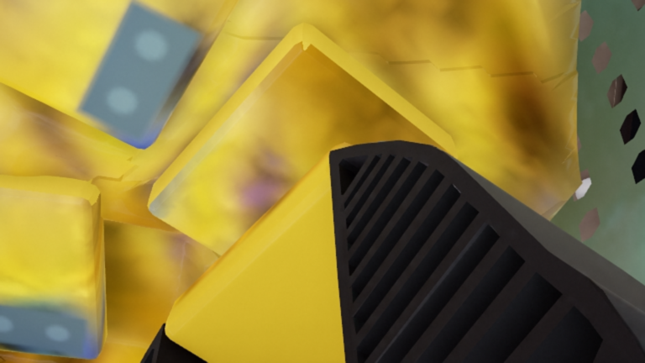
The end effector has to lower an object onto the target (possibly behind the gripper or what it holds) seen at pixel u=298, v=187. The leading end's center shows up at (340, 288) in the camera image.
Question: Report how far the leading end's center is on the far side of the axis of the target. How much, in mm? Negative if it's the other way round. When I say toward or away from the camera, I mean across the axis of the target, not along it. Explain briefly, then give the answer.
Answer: Leading end at (340, 288), target at (298, 187)
Gap along the axis ≈ 17.2 mm
Pushed straight on, it lands at (338, 212)
Its miss has a component of 23.9 px away from the camera
Scale that way ≈ 5.08 px/mm
Offset = 23.9 / 5.08 = 4.7 mm
=> 4.7
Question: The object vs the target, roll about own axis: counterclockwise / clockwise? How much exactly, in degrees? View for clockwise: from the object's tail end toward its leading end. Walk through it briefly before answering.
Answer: Across its leading end, its midline runs from (247, 225) to (424, 346)
Matched to the target, that would run from (250, 222) to (422, 348)
So it's rolled about 2° counterclockwise
=> counterclockwise, 2°
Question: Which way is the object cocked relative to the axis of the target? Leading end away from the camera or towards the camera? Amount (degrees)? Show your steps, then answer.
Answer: Leading end at (340, 288)
10 mm back along its center line: (331, 343)
If it were straight, that would be at (341, 344)
The difference has a component of 0.1 px towards the camera
At about 5.31 px/mm, that's 0.1 / 5.31 = 0.0 mm
Its tail end leans asin(0.0 / 10) = 0° that way
=> 0°
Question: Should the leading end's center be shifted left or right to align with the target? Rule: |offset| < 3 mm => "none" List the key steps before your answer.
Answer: Leading end at (340, 288), target at (298, 187)
Gap along the axis ≈ 17.2 mm
Pushed straight on, it lands at (338, 212)
Its miss has a component of 40.2 px right
Scale that way ≈ 6.39 px/mm
Offset = 40.2 / 6.39 = 6.3 mm
=> left
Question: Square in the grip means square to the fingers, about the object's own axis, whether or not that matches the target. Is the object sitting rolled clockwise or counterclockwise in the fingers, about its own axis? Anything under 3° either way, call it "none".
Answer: none
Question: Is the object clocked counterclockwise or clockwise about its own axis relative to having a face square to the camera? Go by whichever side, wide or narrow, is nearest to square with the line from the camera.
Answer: clockwise
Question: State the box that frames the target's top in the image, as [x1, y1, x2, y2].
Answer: [140, 33, 464, 305]
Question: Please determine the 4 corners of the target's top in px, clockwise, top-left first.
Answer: (301, 33), (464, 162), (296, 305), (140, 211)
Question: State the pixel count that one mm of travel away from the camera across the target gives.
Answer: 5.2
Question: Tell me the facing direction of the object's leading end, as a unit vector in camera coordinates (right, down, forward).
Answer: [0.13, -0.58, 0.81]
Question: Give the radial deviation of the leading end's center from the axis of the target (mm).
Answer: 7.8 mm
